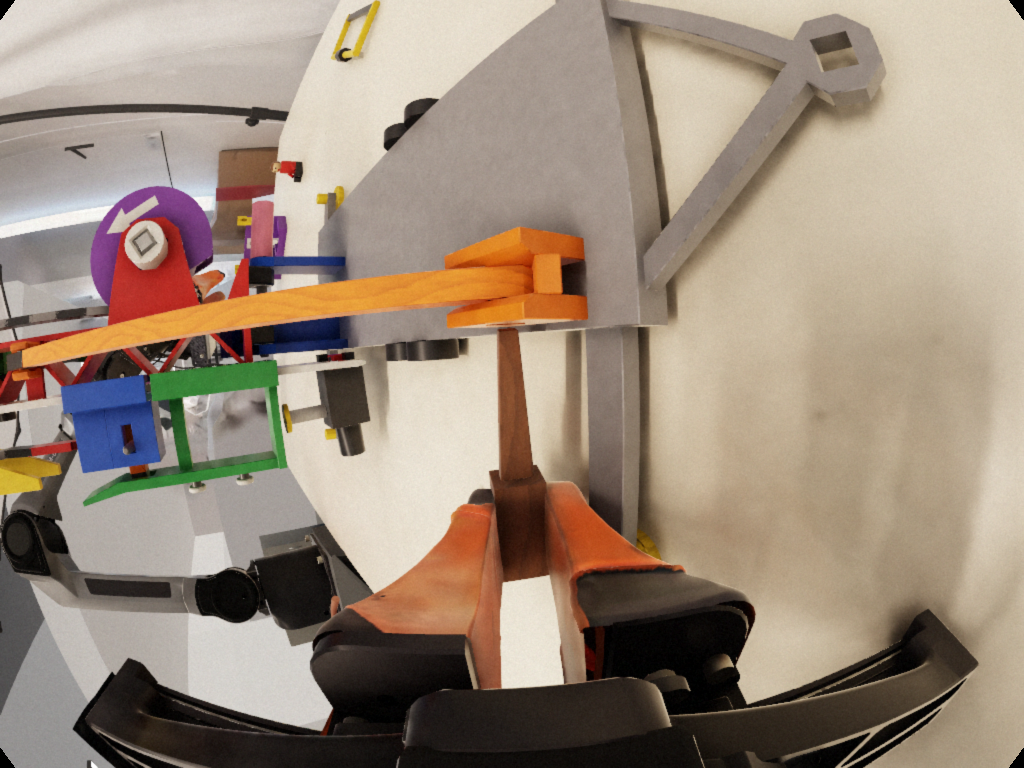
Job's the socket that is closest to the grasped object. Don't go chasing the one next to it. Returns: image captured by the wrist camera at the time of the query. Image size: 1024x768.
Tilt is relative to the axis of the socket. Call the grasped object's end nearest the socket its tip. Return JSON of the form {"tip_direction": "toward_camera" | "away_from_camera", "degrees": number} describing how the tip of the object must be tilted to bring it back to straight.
{"tip_direction": "away_from_camera", "degrees": 9}
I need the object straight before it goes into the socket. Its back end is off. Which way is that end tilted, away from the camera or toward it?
Away from the camera.
